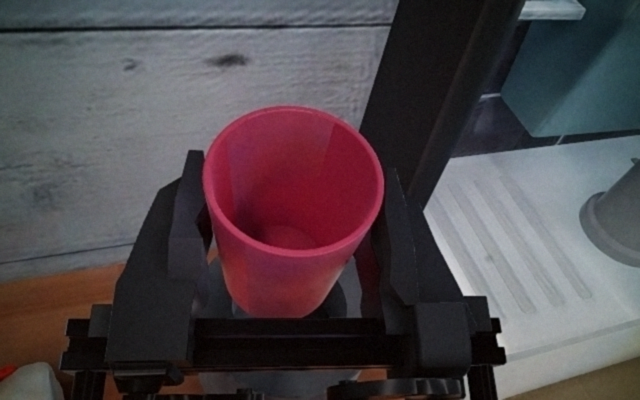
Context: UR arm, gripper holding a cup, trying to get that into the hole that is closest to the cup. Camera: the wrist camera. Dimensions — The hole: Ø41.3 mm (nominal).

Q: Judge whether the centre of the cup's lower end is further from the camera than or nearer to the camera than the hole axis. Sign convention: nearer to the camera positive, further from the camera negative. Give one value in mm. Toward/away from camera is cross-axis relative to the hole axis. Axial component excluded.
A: +4
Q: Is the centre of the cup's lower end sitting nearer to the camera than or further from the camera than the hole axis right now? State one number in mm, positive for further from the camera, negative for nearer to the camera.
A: -4
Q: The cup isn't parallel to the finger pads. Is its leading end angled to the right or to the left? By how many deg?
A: left, 0.3°
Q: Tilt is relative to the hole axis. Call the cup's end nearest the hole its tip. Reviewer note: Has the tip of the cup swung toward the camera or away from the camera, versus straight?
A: The tip has swung 8.3° away from the camera.
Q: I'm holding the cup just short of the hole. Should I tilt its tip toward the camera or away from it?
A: Toward the camera.
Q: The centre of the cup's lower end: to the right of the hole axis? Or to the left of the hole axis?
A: left
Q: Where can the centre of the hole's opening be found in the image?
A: [290, 303]
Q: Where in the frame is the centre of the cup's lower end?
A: [278, 271]
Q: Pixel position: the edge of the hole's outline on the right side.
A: [346, 316]
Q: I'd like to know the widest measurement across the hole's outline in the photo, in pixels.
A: 115 px
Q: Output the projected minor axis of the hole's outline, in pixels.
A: 103 px
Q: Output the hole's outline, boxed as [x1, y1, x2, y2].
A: [232, 254, 346, 358]
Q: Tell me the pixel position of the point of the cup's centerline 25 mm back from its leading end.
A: [285, 234]
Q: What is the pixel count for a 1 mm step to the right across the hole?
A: 2.8
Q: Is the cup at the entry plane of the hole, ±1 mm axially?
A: no
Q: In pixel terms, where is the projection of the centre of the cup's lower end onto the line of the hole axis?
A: [300, 265]
